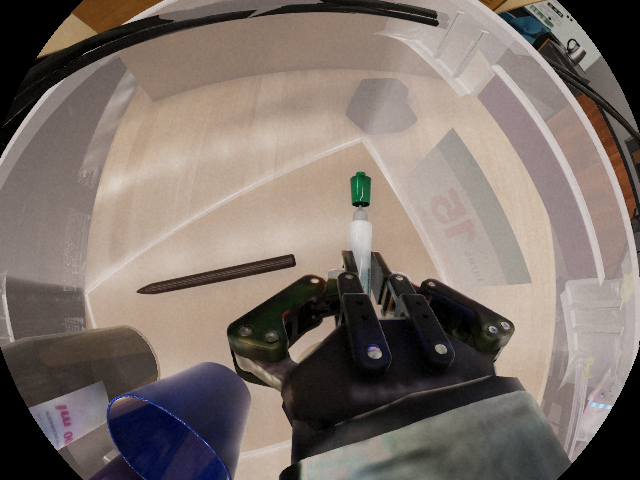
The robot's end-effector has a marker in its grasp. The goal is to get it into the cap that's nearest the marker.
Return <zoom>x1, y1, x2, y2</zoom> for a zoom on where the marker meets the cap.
<zoom>320, 180, 420, 280</zoom>
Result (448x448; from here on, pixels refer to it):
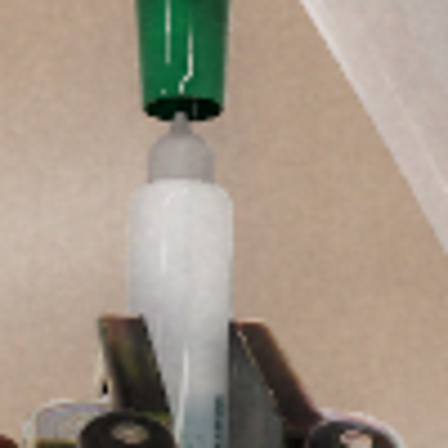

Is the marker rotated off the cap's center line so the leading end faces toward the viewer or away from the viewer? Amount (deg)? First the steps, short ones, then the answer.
If it were straight, the marker would be seen about 71° from end-on
It's seen about 67° from end-on
Its tail end leans 71 - 67 = 4° toward the viewer, so its leading end points away from the viewer
=> 4° away
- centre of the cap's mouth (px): (183, 109)
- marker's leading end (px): (180, 112)
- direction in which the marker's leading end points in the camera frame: [0.06, -0.97, 0.25]
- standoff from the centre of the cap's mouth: 1.3 mm
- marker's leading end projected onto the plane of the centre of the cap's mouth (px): (180, 105)
